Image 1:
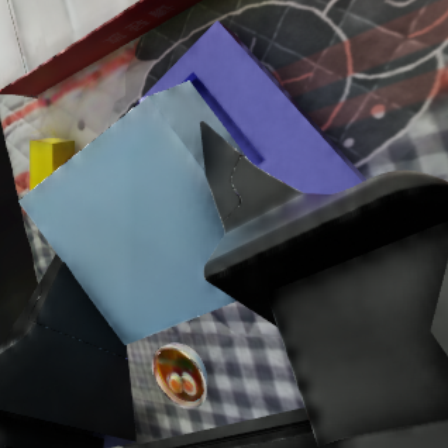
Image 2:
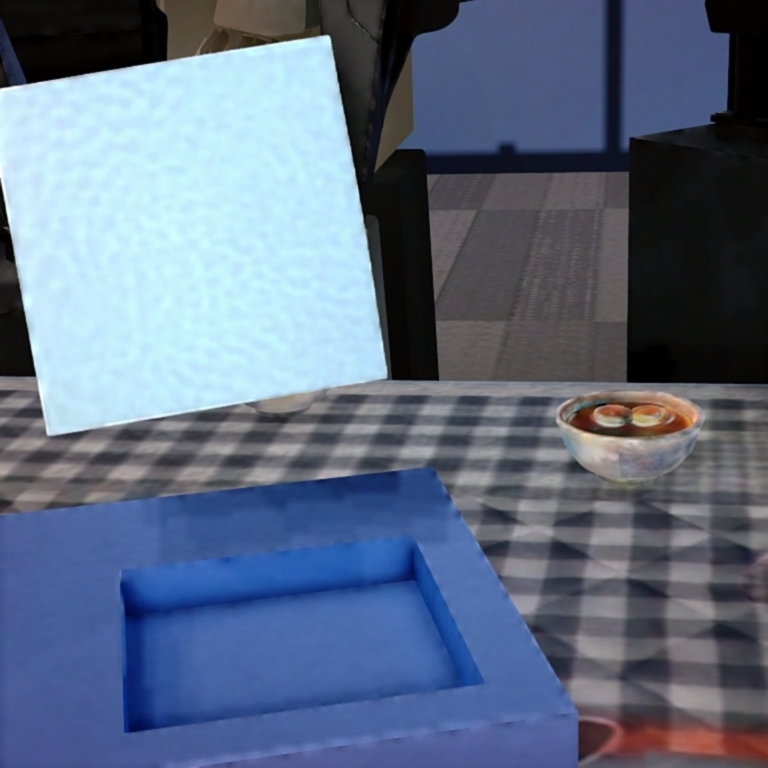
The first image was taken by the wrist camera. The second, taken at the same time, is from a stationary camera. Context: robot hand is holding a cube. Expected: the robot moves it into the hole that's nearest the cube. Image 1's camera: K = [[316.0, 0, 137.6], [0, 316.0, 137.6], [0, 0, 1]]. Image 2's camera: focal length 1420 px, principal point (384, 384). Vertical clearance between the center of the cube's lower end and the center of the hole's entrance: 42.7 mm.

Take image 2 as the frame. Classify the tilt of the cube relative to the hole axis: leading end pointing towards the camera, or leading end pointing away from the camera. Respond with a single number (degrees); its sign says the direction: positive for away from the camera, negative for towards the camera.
-15
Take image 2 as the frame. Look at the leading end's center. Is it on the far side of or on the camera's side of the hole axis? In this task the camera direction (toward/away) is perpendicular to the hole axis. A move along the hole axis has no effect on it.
Far side
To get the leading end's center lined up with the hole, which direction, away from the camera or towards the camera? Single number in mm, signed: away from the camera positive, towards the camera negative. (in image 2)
-13.3
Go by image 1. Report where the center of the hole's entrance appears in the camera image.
(186, 147)
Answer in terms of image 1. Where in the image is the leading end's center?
(177, 170)
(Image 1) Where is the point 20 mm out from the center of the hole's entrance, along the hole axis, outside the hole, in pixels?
(171, 150)
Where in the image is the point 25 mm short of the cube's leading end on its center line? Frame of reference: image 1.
(163, 191)
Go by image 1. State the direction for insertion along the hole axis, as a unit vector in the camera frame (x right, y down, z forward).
[0.54, -0.07, 0.84]
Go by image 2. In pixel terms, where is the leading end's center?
(226, 395)
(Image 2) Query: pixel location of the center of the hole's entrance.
(286, 621)
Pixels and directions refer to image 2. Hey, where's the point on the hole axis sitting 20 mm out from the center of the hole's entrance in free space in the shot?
(279, 527)
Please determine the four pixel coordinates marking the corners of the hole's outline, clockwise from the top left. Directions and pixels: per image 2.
(119, 570), (412, 535), (486, 683), (123, 733)
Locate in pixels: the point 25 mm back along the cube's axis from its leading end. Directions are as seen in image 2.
(204, 266)
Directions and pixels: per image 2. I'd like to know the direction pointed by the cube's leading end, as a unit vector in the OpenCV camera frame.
[0.16, 0.98, 0.07]
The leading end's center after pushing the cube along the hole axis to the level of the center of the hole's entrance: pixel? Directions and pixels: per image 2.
(243, 594)
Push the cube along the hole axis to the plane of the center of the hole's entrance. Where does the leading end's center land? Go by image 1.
(209, 158)
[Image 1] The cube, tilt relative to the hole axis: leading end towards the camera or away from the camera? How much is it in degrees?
10° away
